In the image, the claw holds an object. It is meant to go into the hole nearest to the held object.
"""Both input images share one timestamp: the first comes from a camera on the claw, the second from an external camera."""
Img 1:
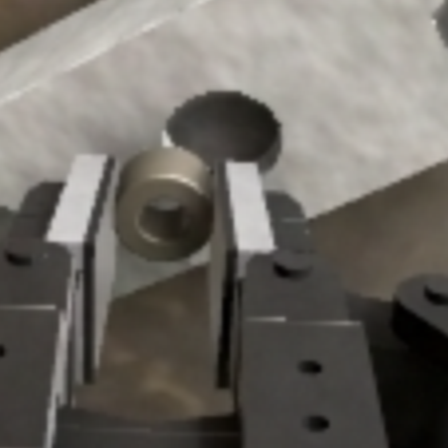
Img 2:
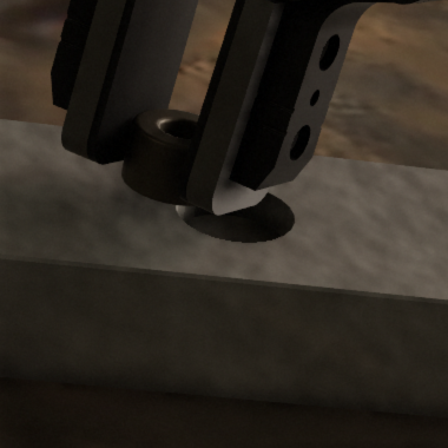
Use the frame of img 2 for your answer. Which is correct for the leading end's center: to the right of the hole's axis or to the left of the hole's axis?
left
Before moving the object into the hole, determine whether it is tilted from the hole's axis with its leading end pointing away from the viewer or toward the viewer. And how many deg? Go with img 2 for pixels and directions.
toward, 5 deg
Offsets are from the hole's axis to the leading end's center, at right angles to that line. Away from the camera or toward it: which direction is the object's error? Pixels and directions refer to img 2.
Toward the camera.
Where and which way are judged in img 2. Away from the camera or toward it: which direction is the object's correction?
Away from the camera.
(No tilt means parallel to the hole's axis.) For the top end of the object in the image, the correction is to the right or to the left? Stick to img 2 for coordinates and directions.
left
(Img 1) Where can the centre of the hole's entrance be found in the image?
(222, 142)
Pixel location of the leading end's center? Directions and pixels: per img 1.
(165, 188)
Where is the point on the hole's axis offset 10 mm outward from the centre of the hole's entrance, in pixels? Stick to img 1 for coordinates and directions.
(222, 176)
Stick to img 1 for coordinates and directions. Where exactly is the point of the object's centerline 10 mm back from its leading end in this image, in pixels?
(163, 219)
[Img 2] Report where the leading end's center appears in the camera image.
(170, 185)
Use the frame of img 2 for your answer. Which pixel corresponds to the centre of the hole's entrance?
(235, 212)
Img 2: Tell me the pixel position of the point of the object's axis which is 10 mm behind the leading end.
(182, 131)
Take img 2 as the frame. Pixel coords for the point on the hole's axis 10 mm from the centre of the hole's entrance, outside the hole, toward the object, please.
(244, 161)
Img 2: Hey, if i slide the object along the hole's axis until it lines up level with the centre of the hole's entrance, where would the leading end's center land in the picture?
(166, 207)
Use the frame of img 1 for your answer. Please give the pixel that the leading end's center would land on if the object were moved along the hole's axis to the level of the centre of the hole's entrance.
(166, 173)
